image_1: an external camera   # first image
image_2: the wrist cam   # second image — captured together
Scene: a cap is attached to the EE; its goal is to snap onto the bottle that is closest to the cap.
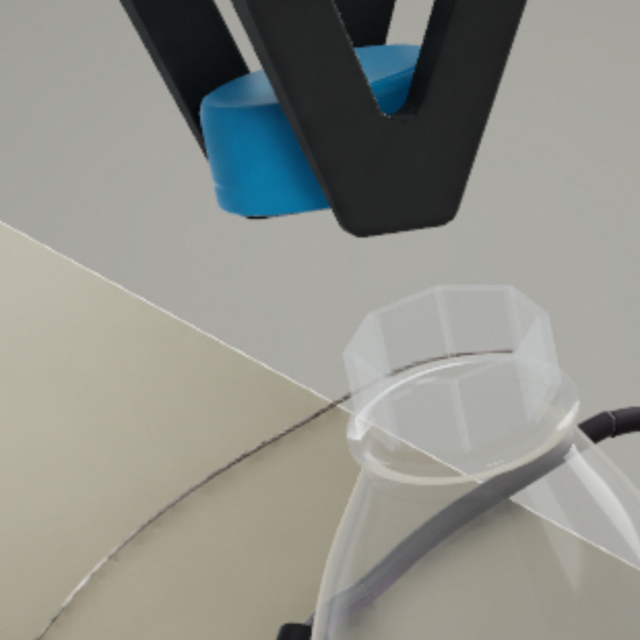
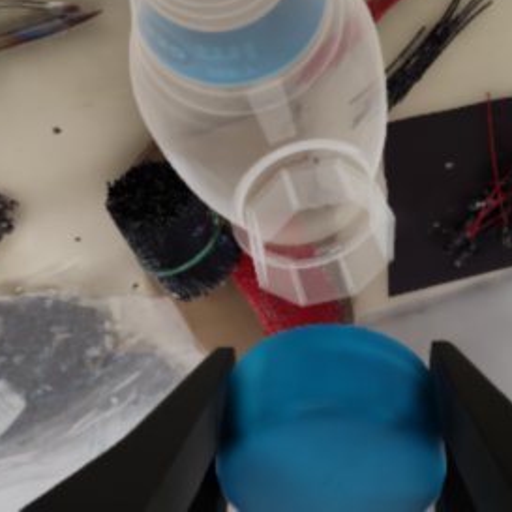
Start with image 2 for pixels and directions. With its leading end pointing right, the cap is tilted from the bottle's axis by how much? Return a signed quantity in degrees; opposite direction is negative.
+13
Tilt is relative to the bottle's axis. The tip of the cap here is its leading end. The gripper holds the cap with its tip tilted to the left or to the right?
The tip is tilted to the right.
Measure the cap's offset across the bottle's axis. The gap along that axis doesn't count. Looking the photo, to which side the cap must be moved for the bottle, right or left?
Right
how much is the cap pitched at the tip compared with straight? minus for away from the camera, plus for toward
-8°
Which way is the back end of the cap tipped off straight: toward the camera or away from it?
The back end is tipped toward the camera.
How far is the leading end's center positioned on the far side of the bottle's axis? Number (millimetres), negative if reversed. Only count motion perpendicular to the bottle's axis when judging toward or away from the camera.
+6.2
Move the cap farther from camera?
No
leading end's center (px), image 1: (342, 181)
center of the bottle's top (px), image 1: (444, 333)
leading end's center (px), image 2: (330, 398)
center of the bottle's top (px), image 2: (326, 253)
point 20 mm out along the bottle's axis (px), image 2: (359, 341)
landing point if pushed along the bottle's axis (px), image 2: (297, 288)
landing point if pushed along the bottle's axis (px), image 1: (375, 337)
